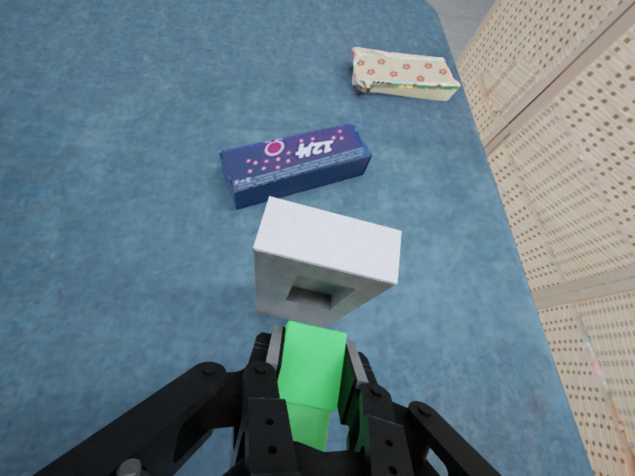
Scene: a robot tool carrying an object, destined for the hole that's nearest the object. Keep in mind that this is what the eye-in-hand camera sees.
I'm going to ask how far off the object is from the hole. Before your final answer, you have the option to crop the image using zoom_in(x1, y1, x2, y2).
zoom_in(170, 190, 420, 440)
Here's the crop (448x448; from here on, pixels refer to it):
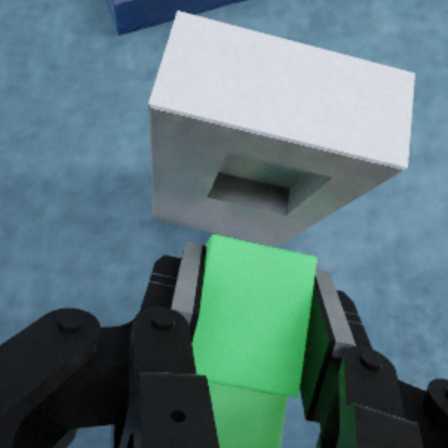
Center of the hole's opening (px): (260, 189)
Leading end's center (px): (247, 256)
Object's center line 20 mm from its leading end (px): (235, 320)
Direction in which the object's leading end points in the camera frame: [0.18, -0.88, 0.43]
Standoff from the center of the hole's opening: 22.3 mm
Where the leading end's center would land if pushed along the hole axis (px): (260, 192)
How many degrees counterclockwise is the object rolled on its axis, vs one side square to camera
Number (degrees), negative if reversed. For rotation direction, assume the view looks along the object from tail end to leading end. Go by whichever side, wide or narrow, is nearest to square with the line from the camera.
-8
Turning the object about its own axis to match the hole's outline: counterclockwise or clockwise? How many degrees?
0 deg
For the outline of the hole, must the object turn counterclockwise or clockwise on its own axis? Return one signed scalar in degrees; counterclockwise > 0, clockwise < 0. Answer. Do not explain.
0
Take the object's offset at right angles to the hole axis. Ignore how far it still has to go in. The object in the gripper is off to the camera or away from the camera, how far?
Away from the camera, 4.4 mm.
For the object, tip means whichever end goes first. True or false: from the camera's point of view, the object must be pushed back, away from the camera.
False
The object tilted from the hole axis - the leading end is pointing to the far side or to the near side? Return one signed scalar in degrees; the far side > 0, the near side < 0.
0
